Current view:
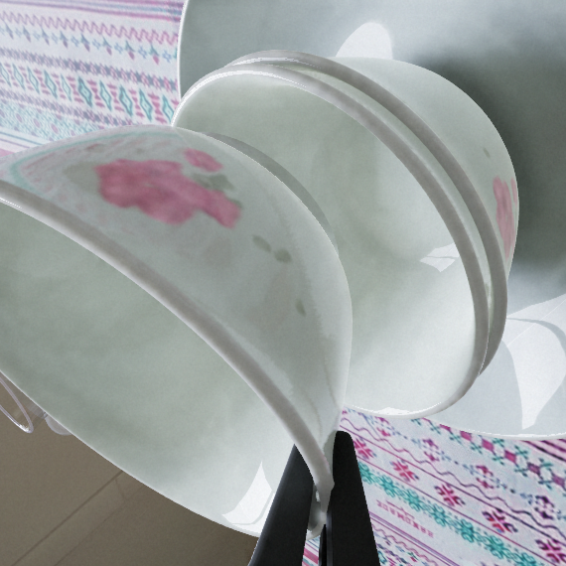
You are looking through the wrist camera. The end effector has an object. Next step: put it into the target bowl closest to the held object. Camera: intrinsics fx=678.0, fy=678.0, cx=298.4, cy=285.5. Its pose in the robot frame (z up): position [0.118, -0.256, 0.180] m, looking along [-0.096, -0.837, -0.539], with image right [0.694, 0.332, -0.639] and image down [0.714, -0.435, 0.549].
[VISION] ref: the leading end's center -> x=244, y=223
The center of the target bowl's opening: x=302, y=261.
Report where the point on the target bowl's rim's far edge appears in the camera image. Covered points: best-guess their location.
x=230, y=310

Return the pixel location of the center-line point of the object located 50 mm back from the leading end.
x=115, y=372

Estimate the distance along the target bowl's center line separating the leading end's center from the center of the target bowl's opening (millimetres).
11.3 mm

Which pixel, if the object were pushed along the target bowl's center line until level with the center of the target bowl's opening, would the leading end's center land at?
x=274, y=201

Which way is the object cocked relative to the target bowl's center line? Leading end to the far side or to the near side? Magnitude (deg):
Far side, 1°

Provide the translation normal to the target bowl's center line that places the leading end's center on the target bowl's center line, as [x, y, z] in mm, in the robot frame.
[15.4, -10.1, 0.0]

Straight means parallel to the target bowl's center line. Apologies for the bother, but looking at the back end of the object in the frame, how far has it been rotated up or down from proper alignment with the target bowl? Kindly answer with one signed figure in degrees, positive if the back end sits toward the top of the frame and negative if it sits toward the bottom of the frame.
-11°

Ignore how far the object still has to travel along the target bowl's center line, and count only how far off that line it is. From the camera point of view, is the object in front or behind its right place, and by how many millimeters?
In front, 6.8 mm

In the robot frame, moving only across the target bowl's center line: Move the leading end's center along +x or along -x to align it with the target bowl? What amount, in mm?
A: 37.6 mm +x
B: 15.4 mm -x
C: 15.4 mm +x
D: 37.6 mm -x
C
